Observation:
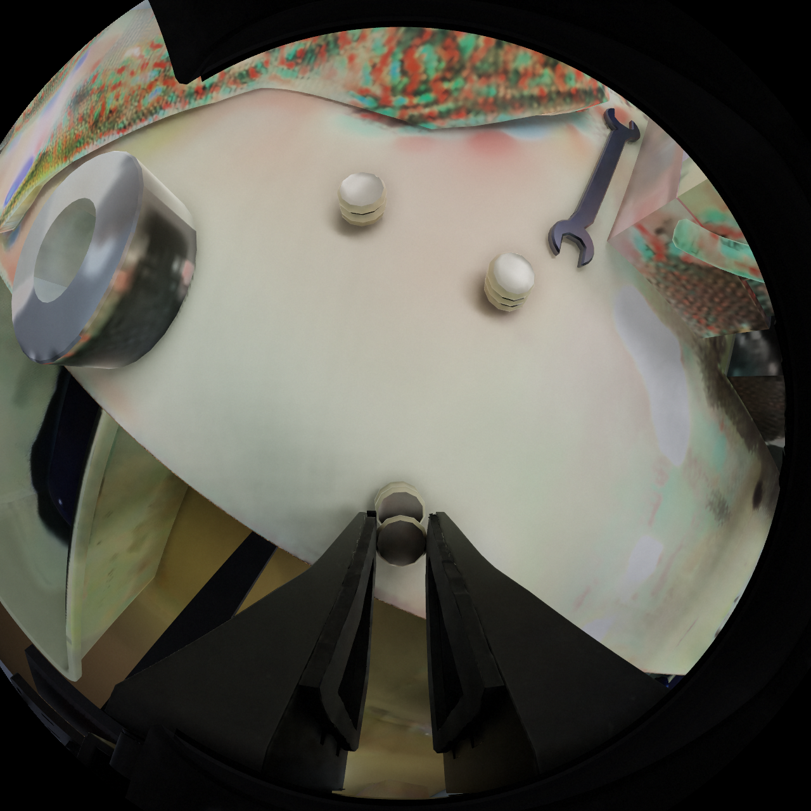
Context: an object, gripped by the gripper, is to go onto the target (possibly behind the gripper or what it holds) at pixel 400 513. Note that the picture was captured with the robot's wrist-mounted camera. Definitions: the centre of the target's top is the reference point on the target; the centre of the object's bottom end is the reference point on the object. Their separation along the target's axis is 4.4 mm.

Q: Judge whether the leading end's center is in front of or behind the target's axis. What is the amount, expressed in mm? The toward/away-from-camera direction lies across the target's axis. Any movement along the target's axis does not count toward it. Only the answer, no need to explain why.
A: 7.3 mm behind
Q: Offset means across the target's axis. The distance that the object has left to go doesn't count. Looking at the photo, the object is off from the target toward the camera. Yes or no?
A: No
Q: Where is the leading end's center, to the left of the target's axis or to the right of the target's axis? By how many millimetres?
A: 1.2 mm left
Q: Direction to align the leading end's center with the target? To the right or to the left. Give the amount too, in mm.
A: 1.2 mm right
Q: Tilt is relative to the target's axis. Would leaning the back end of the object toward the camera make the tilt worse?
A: Yes
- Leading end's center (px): (401, 540)
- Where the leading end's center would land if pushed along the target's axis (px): (400, 534)
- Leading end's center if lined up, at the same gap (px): (401, 518)
